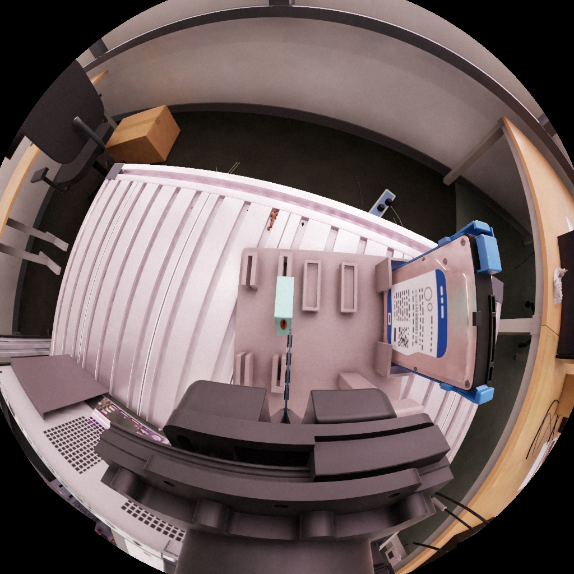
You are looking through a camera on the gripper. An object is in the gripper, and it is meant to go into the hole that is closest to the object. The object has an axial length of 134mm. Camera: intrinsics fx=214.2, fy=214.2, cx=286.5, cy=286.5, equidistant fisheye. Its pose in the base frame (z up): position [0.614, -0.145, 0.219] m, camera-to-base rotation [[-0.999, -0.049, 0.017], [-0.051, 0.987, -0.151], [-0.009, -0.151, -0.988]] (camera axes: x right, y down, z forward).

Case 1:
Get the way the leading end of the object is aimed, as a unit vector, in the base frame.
[0.00, -0.99, -0.11]
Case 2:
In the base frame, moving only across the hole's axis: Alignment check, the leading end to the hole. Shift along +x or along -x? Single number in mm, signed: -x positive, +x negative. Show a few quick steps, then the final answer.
Move right ≈ -5.3 mm, along [-1.00, 0.00, -0.01]
Move to the far side ≈ -0.6 mm, along [0.01, 0.25, -0.97]
x: -5.3 × -1.0 + -0.6 × 0.01 = 5.3 mm
So: -5.3
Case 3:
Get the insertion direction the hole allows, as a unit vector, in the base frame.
[0.00, -0.97, -0.25]
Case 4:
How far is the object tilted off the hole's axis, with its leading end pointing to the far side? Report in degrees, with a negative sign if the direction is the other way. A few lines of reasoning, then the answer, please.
If it were straight, the object would be seen about 78° from end-on
It's seen about 87° from end-on
Its rear end leans 87 - 78 = 9° to the far side, so its leading end points to the near side
So: -9
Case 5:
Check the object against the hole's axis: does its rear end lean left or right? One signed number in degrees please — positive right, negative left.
0
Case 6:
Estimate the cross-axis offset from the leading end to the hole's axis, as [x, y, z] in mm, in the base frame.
[5.3, -0.2, 0.6]
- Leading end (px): (290, 329)
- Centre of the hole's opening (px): (283, 325)
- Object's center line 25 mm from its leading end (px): (288, 362)
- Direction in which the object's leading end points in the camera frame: [0.06, -0.97, 0.26]
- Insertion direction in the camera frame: [0.05, -0.92, 0.39]
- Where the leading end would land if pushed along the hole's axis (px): (290, 325)
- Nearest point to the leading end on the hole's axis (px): (283, 329)
